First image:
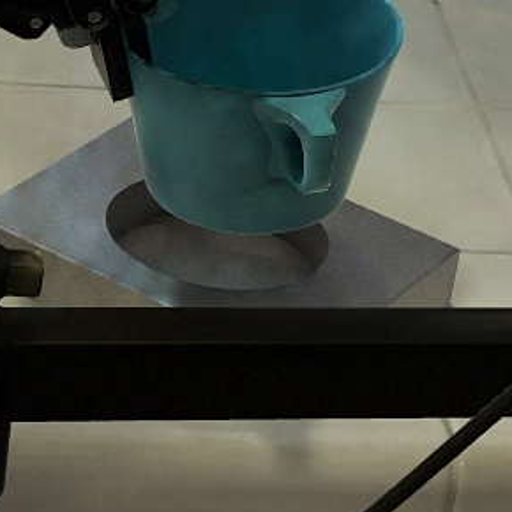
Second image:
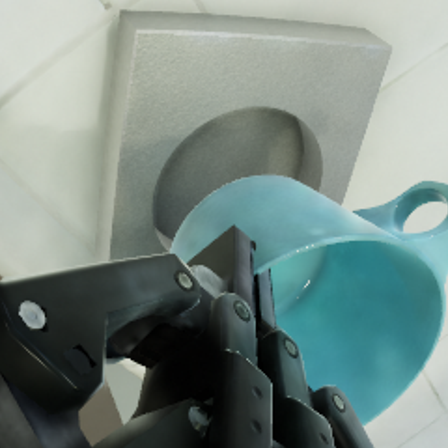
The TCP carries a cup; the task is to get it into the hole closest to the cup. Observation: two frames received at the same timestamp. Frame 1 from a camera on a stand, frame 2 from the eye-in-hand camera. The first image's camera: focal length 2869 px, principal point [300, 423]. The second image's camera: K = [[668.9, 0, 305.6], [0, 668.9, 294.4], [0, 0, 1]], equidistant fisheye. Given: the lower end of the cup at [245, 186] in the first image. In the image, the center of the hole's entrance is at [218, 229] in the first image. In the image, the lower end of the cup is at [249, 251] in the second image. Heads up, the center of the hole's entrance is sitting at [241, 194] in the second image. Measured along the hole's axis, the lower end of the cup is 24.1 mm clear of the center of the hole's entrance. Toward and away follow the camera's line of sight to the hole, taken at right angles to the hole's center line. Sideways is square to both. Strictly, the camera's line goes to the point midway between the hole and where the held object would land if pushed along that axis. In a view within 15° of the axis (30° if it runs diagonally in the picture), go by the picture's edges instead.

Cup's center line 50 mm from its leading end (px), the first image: [253, 57]
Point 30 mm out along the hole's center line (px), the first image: [229, 155]
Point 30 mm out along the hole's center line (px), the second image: [272, 236]
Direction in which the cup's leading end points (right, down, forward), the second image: [-0.43, -0.59, 0.69]
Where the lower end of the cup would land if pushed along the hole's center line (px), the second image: [226, 216]
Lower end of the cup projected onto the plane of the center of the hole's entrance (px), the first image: [236, 246]

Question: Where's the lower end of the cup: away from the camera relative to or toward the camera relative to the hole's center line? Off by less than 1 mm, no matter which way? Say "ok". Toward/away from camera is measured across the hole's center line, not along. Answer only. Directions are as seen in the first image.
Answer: Toward

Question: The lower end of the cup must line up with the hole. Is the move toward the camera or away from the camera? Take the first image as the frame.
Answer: Away

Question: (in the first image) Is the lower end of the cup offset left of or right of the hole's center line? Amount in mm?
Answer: Right, 7.3 mm

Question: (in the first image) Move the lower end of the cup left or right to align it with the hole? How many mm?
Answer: Left, 7.3 mm

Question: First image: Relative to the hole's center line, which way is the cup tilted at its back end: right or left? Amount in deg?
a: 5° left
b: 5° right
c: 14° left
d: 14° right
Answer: a

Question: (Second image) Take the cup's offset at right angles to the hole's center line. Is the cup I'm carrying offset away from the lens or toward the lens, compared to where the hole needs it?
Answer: It's offset away from the lens.

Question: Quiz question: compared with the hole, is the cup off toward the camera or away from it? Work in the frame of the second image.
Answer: Away from it
